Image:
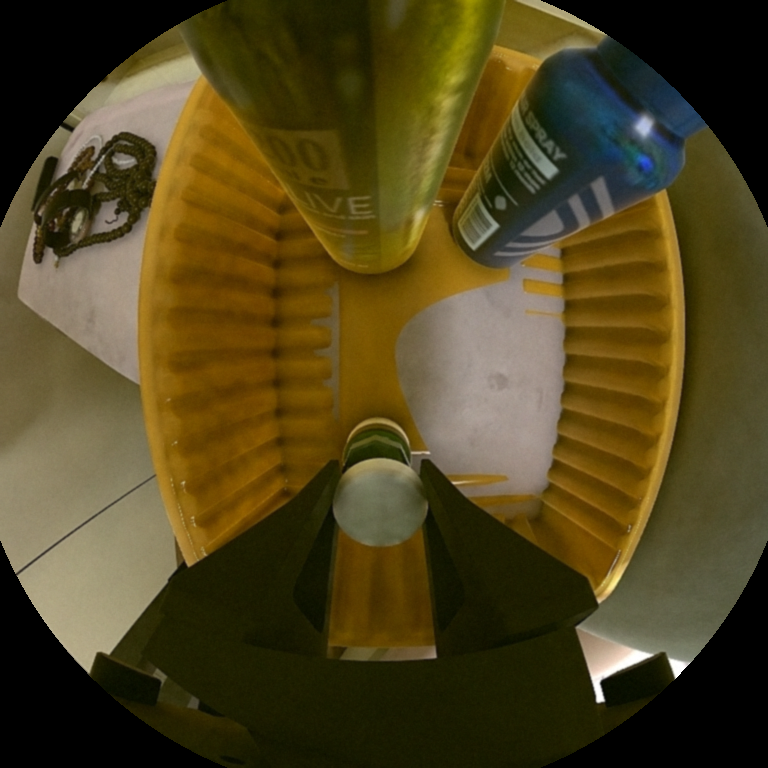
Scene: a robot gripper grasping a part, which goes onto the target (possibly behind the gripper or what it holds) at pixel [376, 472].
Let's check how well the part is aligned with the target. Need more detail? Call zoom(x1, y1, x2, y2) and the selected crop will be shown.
zoom(300, 380, 460, 540)
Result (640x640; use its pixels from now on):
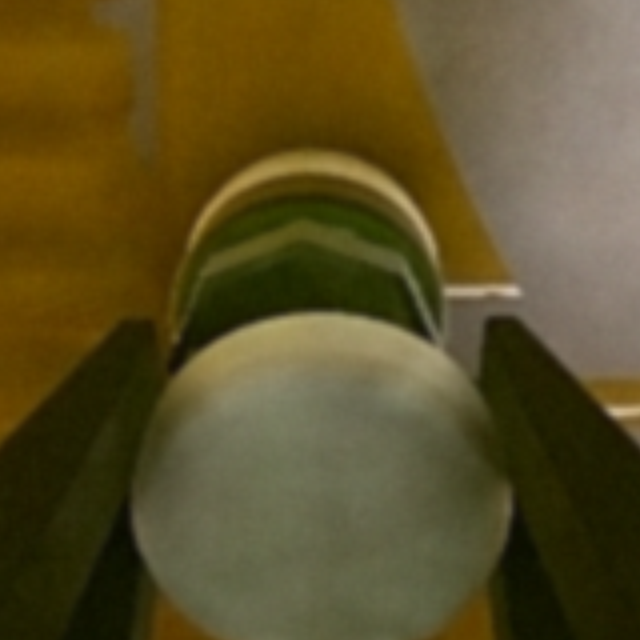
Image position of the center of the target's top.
(306, 369)
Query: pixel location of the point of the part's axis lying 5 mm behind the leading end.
(321, 503)
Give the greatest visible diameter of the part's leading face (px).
357
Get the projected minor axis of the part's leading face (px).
302
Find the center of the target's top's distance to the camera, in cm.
11.4 cm
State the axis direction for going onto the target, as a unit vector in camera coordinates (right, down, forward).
[0.00, -0.13, 0.99]
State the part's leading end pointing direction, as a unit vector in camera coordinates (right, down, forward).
[0.00, -0.13, 0.99]
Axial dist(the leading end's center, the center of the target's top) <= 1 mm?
no
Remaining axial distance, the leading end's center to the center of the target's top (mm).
11.4 mm
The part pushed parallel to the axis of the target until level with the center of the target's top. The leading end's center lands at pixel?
(322, 417)
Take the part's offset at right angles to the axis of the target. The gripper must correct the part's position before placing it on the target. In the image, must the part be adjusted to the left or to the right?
To the left
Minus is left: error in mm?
1.8 mm
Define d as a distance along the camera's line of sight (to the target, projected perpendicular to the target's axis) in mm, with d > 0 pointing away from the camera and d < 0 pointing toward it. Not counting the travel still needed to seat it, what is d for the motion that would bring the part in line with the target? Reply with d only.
-5.4
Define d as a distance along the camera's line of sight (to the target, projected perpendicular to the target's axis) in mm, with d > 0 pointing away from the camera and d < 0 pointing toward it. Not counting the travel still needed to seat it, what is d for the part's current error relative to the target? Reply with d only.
5.4
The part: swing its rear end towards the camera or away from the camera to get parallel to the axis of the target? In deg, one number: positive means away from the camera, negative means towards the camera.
0
